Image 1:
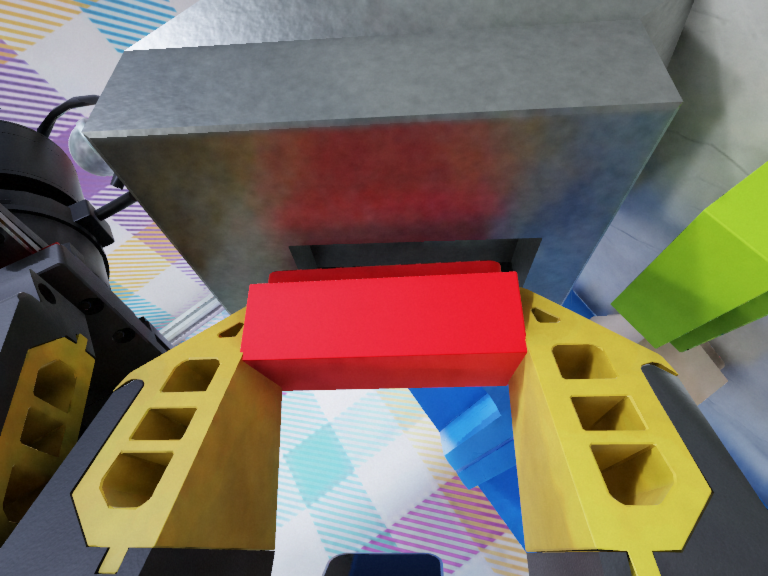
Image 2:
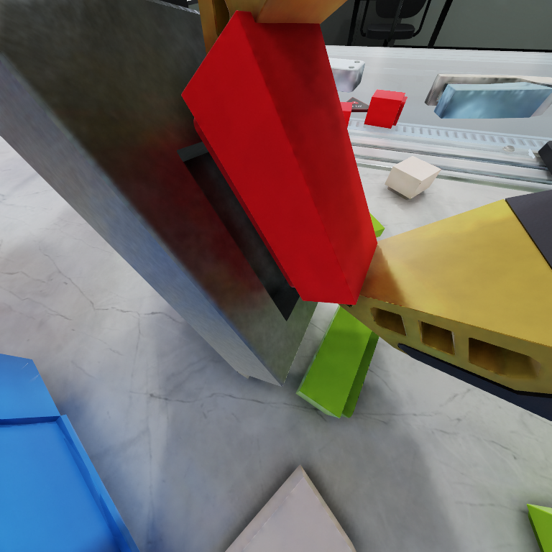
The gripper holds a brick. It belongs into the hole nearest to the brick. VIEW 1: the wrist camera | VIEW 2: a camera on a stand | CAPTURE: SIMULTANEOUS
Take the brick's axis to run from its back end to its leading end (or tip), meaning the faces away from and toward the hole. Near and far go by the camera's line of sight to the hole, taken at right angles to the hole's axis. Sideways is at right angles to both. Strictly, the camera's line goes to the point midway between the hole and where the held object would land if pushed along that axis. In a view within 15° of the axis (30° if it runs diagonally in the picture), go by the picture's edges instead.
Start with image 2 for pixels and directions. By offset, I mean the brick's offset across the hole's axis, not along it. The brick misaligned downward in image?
No
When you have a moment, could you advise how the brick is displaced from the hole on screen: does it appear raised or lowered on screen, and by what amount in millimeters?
Raised, 8.1 mm
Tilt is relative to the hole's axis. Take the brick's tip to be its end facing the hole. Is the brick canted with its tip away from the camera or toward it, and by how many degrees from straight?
Tip away from the camera, 5°
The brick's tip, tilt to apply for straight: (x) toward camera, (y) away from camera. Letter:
x
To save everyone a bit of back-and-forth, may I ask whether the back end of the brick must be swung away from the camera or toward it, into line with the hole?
Away
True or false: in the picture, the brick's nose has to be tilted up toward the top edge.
False
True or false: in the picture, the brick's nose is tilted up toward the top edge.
True
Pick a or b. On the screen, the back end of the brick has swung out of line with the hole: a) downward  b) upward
a
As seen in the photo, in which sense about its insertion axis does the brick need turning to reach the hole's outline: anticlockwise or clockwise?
clockwise
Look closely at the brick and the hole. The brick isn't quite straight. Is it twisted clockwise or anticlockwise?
anticlockwise
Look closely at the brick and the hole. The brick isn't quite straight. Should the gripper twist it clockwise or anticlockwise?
clockwise
